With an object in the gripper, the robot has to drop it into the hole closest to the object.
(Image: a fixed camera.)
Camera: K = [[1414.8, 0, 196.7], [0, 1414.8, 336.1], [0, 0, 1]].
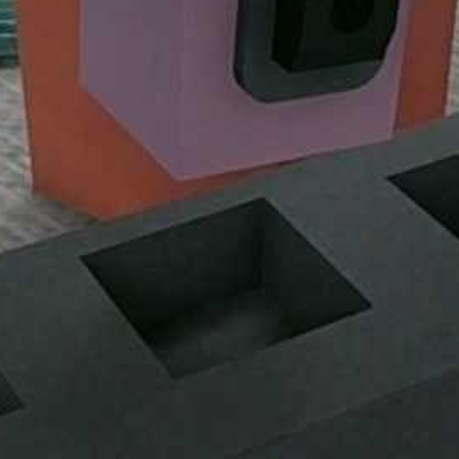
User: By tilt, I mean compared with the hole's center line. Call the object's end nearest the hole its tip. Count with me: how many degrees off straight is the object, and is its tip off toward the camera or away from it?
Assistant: 5.2 degrees, toward the camera.
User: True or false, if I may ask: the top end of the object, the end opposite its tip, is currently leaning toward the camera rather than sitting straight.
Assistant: False
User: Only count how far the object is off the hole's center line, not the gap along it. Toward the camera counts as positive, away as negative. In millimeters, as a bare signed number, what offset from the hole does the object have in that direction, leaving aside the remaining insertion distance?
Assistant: 4.1
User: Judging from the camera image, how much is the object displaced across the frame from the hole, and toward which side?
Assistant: 1.5 mm toward the right
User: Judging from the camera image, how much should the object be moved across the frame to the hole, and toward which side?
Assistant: 1.5 mm toward the left
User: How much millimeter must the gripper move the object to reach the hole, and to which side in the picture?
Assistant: 1.5 mm to the left
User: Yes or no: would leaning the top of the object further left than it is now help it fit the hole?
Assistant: yes
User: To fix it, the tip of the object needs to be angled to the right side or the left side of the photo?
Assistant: It needs to be angled to the right side.
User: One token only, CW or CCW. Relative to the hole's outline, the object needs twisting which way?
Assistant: CCW
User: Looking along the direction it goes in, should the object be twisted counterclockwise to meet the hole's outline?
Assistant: Yes.
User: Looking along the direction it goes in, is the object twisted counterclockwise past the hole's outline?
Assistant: No.
